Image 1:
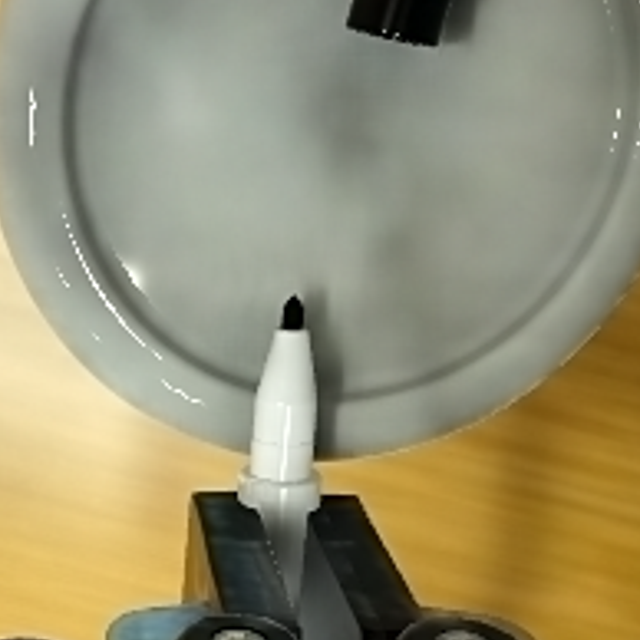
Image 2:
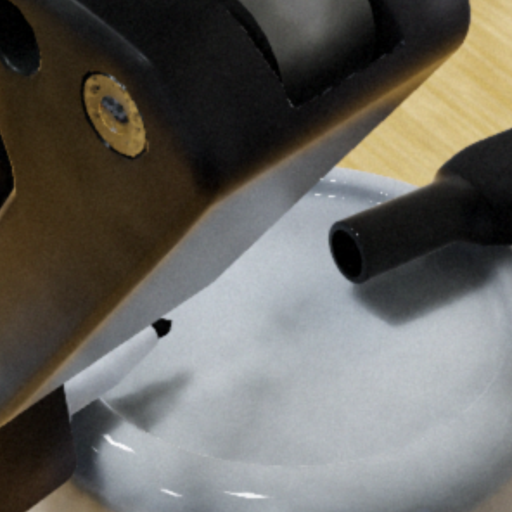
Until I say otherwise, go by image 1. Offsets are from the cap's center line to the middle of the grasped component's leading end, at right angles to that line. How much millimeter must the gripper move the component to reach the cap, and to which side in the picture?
2.3 mm to the right

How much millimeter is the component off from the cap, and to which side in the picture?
2.3 mm to the left

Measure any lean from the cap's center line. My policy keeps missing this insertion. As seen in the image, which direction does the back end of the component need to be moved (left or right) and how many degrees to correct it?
Left, 11 degrees

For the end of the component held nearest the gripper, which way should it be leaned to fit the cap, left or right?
left
